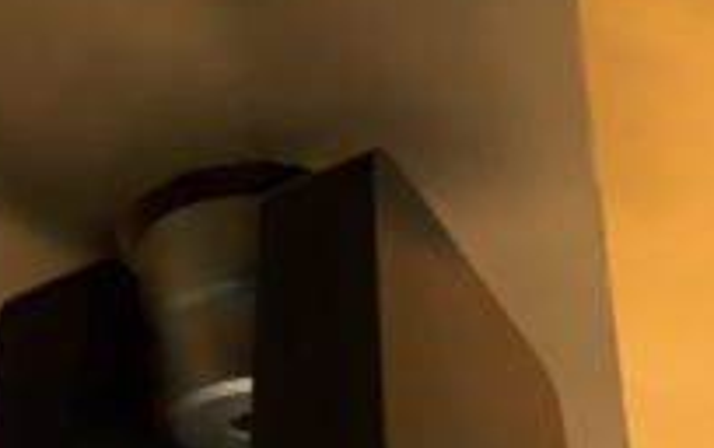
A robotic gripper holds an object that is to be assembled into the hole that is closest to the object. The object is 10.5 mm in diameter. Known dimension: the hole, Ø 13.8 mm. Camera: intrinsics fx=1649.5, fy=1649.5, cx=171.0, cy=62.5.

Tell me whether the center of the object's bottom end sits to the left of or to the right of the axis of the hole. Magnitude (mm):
0.3 mm left
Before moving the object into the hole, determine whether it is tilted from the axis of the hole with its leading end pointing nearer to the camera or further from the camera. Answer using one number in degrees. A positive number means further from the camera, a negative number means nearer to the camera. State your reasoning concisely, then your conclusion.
If it were straight, the object would be seen about 61° from end-on
It's seen about 60° from end-on
Its back end leans 61 - 60 = 1° nearer to the camera, so its leading end points further from the camera
So: 1
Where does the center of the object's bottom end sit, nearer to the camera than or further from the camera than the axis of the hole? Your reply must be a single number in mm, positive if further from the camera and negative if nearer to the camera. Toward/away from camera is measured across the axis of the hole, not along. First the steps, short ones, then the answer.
Leading end at (230, 242), hole at (233, 224)
Gap along the axis ≈ 3.9 mm
Pushed straight in, it lands at (221, 182)
Its miss has a component of 43.4 px nearer to the camera
Scale that way ≈ 8.66 px/mm
Offset = 43.4 / 8.66 = 5.0 mm
So: -5.0
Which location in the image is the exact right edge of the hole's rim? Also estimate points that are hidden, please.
(349, 207)
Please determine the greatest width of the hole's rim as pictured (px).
233
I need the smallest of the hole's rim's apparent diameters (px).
115
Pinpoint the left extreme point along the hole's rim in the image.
(118, 241)
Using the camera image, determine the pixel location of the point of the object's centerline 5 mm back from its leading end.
(240, 322)
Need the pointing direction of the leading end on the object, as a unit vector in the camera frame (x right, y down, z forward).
[-0.09, -0.80, 0.59]
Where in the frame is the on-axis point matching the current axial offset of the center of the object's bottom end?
(242, 282)
